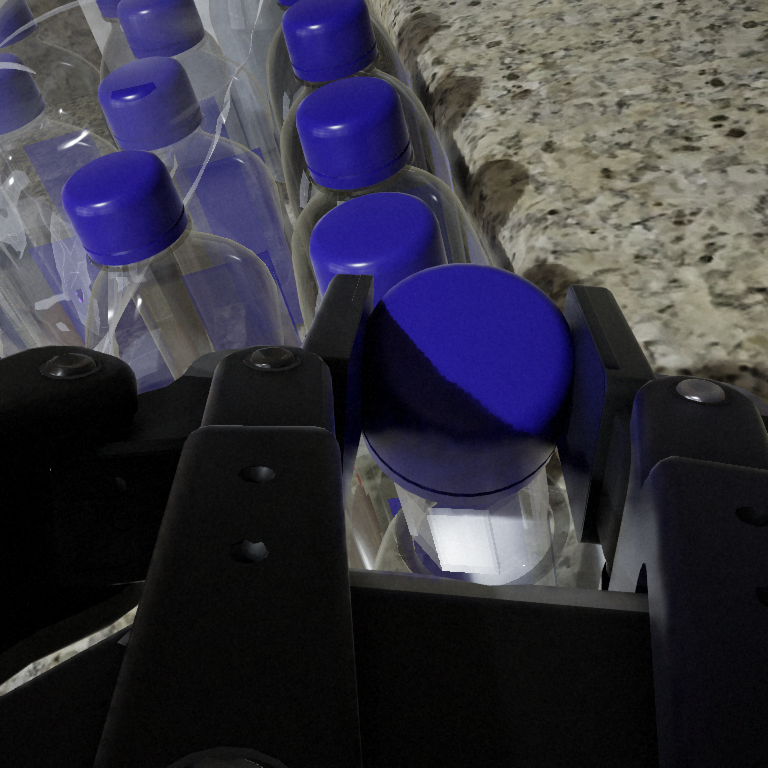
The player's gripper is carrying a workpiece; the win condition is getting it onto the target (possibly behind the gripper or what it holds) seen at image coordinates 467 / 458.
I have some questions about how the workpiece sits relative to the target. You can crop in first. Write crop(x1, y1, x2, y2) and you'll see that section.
crop(280, 220, 680, 620)
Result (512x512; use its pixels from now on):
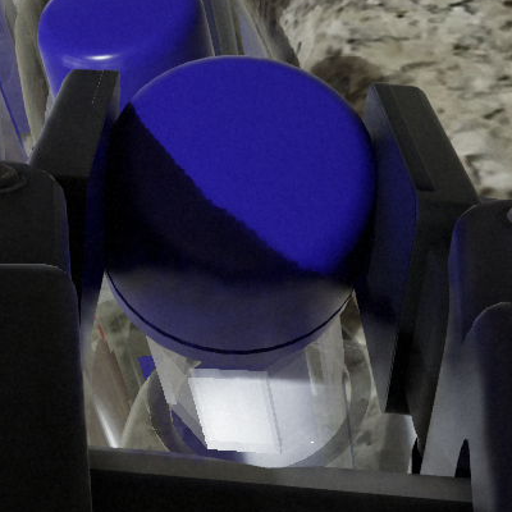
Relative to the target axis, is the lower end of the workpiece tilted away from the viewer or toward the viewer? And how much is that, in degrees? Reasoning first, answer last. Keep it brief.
Lower end at [229, 247]
20 mm back along its center line: [242, 153]
If it were straight, that would be at [202, 121]
The difference has a component of 32.4 px toward the viewer
At about 6.14 px/mm, that's 32.4 / 6.14 = 5.3 mm
Its top leans asin(5.3 / 20) = 15° that way, so its lower end points away from the viewer
=> away, 15°
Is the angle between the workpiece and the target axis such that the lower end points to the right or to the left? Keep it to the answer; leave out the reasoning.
left
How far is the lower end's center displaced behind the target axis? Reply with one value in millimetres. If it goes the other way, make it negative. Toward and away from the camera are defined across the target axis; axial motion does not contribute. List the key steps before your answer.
Lower end at [229, 247], target at [239, 304]
Gap along the axis ≈ 14.0 mm
Pushed straight on, it lands at [245, 321]
Its miss has a component of 17.3 px toward the viewer
Scale that way ≈ 5.92 px/mm
Offset = 17.3 / 5.92 = 2.9 mm
=> -2.9
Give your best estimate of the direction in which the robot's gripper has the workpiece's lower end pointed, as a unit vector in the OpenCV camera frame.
[0.01, 0.52, 0.85]
